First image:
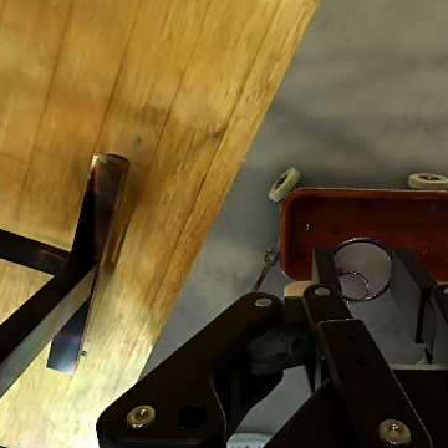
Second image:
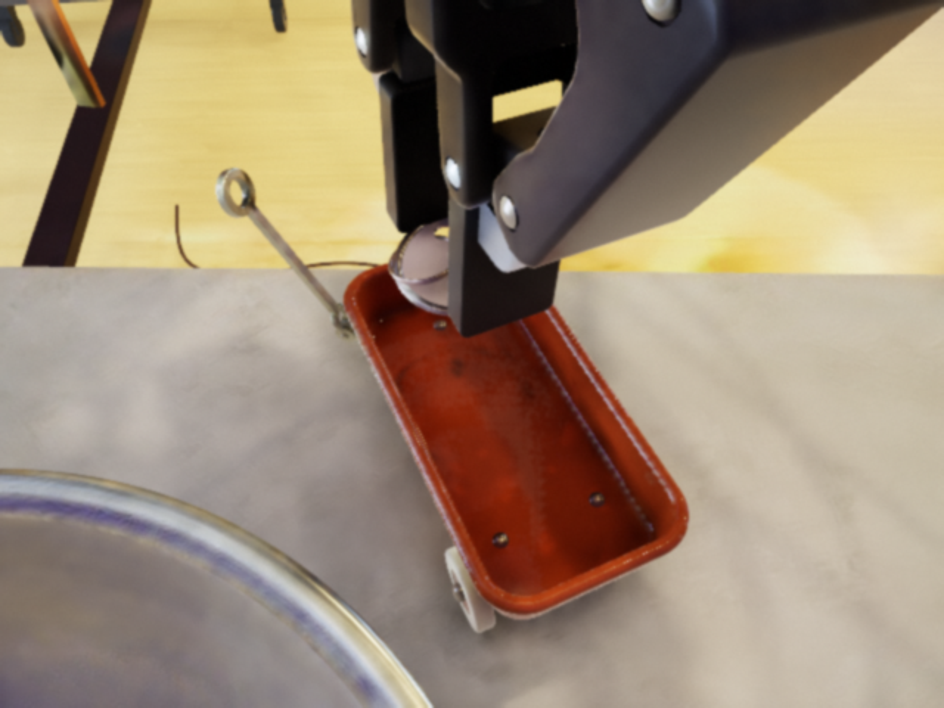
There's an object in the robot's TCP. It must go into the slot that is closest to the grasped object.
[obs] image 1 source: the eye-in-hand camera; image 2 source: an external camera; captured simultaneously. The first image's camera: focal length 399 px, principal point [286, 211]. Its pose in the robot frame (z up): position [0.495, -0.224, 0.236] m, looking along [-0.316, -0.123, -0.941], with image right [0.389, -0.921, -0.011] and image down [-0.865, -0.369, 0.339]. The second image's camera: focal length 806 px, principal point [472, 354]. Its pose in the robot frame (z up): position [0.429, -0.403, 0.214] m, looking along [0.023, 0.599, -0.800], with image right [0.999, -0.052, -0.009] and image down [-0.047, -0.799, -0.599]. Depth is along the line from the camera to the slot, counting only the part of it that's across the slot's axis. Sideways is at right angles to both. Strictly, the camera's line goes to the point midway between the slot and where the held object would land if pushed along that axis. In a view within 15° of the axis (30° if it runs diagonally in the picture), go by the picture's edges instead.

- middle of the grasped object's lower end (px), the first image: [357, 269]
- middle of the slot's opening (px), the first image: [383, 240]
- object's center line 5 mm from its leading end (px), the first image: [359, 275]
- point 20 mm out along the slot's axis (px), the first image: [393, 258]
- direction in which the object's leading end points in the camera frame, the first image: [0.00, -0.38, 0.93]
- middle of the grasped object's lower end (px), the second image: [461, 263]
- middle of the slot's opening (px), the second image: [499, 390]
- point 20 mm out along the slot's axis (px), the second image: [501, 338]
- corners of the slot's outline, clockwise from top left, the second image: [345, 283], [497, 233], [691, 524], [503, 610]
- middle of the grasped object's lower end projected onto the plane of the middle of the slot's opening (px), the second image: [463, 341]
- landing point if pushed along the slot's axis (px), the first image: [348, 242]
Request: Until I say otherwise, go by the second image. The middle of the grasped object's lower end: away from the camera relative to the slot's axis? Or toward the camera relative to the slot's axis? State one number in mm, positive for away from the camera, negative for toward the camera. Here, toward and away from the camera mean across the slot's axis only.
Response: +15
